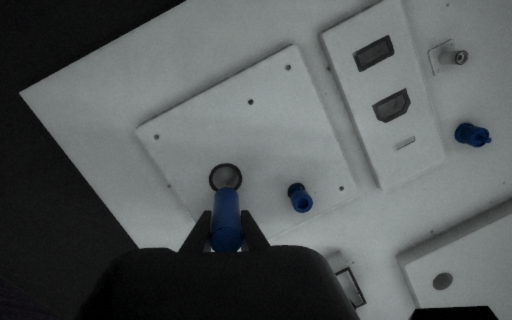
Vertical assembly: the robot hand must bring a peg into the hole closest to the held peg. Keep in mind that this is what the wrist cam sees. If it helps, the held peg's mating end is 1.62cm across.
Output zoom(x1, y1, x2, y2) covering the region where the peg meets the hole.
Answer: zoom(160, 130, 290, 260)
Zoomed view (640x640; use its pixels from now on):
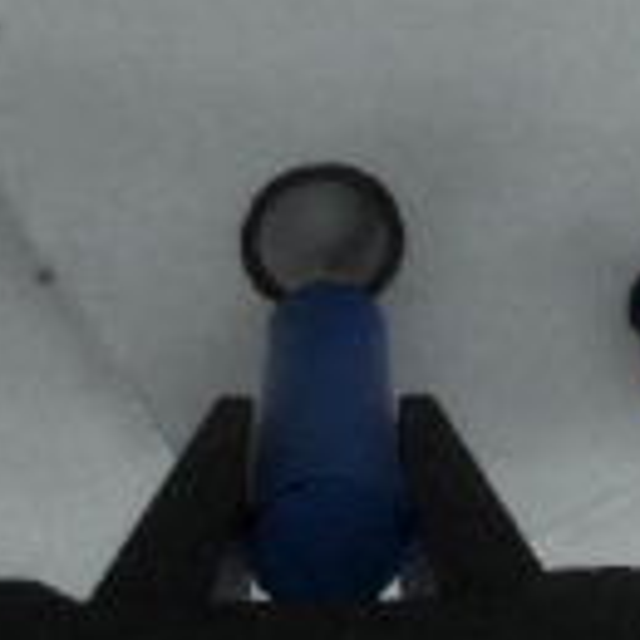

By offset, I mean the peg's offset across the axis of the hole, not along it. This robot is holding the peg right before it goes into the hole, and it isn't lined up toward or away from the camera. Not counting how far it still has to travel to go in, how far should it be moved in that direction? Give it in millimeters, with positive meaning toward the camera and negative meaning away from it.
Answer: +11 mm

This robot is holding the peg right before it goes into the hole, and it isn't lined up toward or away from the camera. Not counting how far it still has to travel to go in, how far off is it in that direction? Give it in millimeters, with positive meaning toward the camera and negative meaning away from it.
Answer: -11 mm

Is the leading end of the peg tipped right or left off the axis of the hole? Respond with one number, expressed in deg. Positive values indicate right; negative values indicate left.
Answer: 1.3
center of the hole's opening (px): [323, 242]
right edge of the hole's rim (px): [387, 238]
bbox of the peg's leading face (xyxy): [265, 280, 388, 391]
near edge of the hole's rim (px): [320, 181]
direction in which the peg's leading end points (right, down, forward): [-0.09, -0.30, 0.95]
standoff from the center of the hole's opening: 7 mm
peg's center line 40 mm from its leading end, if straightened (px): [334, 498]
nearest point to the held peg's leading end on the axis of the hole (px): [323, 261]
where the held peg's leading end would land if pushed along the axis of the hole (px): [326, 315]
